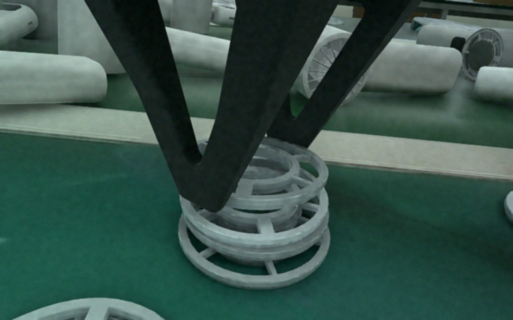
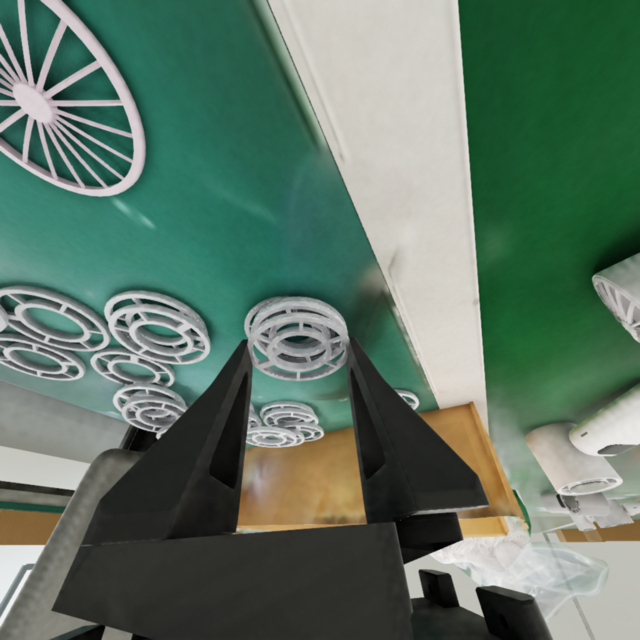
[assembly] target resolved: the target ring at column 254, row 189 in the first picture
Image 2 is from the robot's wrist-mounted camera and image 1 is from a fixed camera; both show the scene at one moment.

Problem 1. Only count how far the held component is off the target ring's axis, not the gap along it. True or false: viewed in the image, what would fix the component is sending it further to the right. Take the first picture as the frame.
True
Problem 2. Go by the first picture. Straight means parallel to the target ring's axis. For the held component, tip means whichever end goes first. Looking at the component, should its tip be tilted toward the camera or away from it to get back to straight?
away
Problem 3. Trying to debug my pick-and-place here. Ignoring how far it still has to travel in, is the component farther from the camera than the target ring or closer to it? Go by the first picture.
Farther
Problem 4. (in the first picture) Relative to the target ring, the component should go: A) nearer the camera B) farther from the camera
A
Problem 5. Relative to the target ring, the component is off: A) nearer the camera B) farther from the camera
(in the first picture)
B
